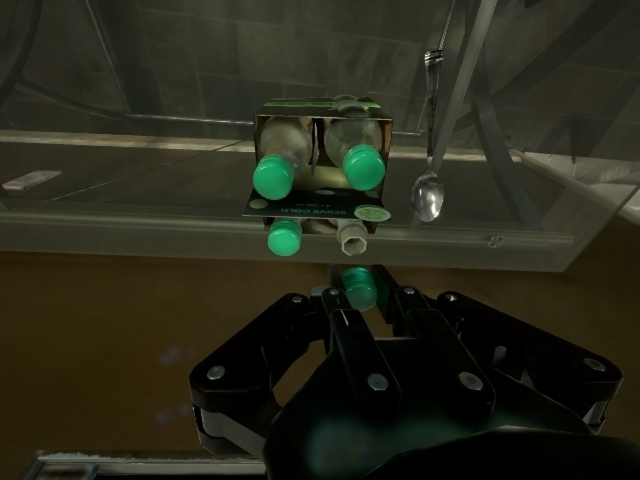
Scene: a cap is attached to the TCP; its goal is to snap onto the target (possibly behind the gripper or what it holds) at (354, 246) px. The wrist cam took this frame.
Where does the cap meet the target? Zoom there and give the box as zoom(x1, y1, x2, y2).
zoom(290, 190, 410, 310)
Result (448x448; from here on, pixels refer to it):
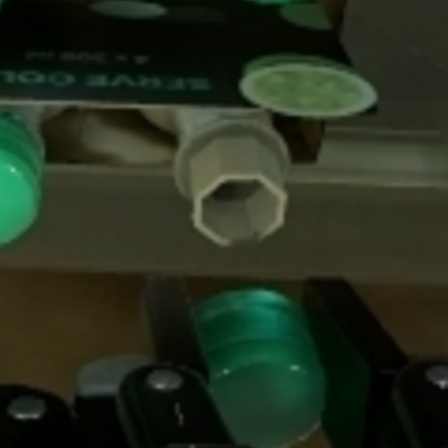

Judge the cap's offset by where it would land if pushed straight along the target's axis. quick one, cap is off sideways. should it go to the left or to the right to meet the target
to the right

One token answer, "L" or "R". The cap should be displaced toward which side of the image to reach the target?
R

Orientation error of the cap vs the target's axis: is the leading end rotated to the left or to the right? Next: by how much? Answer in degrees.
2° left

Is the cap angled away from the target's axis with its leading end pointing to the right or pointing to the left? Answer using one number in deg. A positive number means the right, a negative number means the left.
-2

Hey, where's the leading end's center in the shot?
(240, 338)

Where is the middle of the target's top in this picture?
(239, 210)

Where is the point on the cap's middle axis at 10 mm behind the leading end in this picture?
(249, 380)

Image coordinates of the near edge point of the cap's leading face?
(231, 288)

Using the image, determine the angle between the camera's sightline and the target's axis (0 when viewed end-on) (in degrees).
40

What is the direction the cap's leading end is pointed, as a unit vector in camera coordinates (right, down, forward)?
[-0.04, -0.61, 0.79]

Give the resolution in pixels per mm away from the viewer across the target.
3.6

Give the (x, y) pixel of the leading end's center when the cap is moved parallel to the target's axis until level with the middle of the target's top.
(220, 215)

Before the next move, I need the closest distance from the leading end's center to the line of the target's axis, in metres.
0.004
